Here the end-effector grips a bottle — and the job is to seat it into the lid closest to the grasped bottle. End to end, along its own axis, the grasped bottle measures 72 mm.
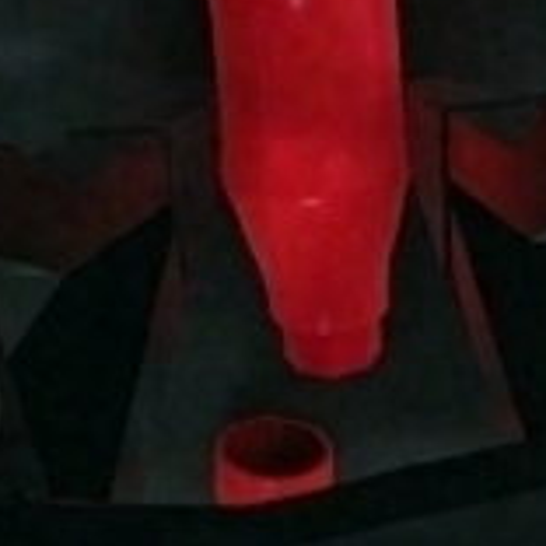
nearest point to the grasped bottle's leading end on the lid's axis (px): x=279, y=350
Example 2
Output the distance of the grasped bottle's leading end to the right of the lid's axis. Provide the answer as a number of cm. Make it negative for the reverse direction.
0.90
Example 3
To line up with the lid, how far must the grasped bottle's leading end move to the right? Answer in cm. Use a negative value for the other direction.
-0.90
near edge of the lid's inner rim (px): x=271, y=476
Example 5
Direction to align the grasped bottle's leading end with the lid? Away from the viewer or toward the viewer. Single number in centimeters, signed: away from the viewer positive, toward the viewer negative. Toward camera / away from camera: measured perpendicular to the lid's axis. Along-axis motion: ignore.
-0.06
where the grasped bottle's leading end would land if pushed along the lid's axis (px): x=326, y=448
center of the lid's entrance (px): x=274, y=447
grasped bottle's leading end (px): x=333, y=352
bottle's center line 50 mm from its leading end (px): x=308, y=66
